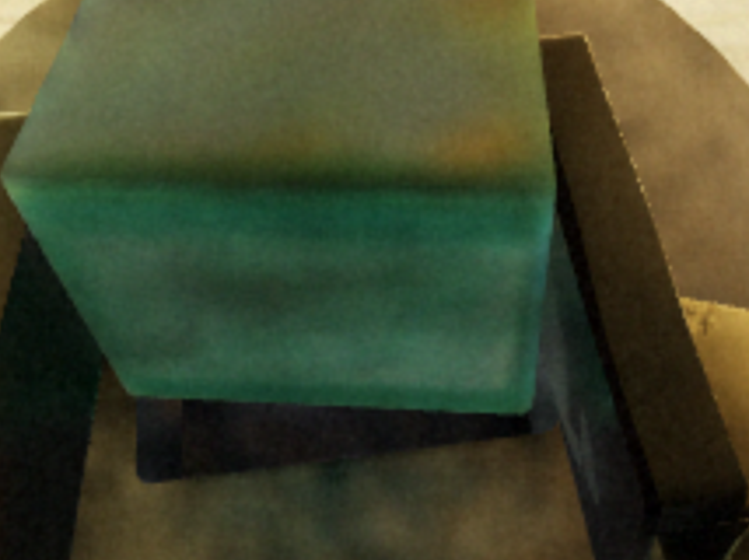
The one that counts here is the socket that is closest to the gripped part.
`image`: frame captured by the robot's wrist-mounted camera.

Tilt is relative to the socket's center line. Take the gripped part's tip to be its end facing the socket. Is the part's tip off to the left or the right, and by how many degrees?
The right, 2°
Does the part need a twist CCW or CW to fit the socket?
It needs a 10° twist CCW.
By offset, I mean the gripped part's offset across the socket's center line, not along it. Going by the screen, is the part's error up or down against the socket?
The error is up on the screen.
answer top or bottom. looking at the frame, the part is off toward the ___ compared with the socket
top
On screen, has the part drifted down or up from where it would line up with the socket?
Up
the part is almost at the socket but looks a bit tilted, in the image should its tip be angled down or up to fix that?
its tip should be angled up.
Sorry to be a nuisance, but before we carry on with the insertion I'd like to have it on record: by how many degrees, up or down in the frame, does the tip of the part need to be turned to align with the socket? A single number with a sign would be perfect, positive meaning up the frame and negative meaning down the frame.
+17°
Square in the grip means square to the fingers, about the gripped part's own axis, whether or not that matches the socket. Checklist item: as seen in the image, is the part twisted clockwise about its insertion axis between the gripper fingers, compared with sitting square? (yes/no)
Yes
